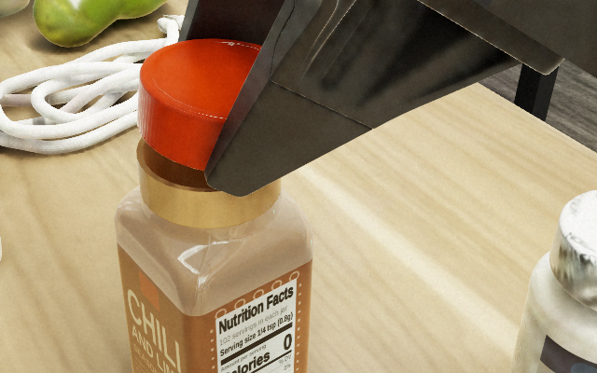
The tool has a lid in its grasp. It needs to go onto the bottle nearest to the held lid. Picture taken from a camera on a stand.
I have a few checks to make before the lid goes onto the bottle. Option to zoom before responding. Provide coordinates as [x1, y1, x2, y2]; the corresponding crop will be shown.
[90, 0, 430, 340]
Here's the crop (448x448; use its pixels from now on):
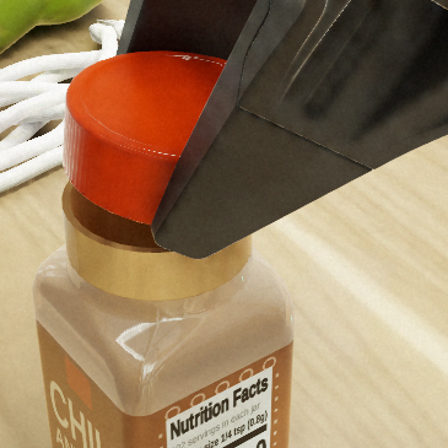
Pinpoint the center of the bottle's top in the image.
(156, 195)
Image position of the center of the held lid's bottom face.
(178, 166)
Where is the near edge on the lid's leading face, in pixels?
(181, 230)
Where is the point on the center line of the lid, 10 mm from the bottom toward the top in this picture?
(183, 121)
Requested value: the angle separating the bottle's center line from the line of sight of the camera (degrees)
57 degrees
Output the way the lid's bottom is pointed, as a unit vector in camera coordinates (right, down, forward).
[-0.14, 0.82, 0.55]
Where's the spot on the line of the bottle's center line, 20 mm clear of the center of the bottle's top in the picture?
(152, 102)
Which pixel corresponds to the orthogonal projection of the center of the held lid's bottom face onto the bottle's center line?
(155, 179)
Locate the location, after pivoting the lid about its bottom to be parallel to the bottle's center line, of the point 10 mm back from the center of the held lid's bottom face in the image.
(176, 121)
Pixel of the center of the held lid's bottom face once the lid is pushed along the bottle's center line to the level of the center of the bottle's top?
(178, 182)
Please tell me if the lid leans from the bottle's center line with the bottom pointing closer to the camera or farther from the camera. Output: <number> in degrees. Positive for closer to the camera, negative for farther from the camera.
1
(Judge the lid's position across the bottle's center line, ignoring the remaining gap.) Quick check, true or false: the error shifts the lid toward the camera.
False
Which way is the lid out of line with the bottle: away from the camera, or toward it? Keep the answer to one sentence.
It is out of line away from the camera.
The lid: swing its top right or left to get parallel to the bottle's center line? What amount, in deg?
left, 7 degrees
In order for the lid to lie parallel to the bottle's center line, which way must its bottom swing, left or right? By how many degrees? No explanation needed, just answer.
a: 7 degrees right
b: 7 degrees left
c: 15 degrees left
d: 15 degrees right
a
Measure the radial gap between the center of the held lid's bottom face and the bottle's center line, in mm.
6.1 mm
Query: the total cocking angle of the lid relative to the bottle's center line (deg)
7 degrees
